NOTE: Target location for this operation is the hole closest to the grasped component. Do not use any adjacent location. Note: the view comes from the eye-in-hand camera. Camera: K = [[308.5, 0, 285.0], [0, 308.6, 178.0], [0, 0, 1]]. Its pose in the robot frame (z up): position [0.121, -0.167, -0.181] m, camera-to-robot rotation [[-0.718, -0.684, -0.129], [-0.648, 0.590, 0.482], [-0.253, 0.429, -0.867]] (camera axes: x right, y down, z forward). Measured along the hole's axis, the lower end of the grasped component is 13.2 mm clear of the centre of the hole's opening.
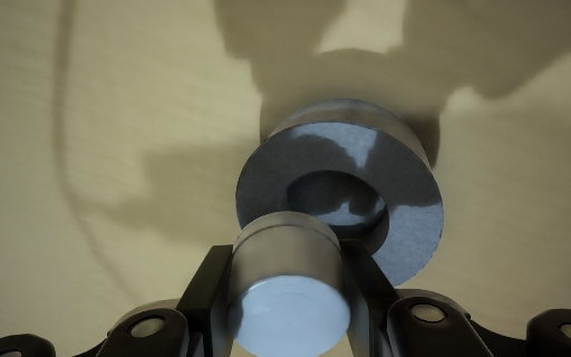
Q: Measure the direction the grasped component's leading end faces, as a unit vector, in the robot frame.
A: [0.19, 0.19, -0.96]

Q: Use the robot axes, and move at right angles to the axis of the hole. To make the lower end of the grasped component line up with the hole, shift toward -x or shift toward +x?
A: -x

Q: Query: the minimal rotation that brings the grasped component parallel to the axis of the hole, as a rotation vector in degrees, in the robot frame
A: [-11, 11, 0]

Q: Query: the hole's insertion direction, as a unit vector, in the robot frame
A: [0.00, 0.00, -1.00]

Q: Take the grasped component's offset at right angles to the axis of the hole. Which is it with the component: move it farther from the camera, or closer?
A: Move it closer to the camera, 8 mm.

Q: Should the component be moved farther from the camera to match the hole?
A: No

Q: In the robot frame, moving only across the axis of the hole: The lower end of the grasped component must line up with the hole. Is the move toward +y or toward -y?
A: -y

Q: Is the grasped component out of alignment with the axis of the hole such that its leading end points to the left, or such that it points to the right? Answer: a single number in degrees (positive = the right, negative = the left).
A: -15

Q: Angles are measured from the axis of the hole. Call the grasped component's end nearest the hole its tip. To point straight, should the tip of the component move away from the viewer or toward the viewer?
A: toward

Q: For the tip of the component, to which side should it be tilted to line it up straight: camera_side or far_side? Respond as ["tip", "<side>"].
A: ["tip", "camera_side"]
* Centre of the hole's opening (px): [330, 221]
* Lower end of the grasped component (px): [286, 257]
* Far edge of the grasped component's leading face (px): [276, 296]
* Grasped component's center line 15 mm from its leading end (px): [287, 295]
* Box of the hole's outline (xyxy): [276, 170, 389, 265]
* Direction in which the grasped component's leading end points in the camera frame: [-0.02, -0.43, 0.90]
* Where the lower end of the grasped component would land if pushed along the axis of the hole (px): [296, 231]
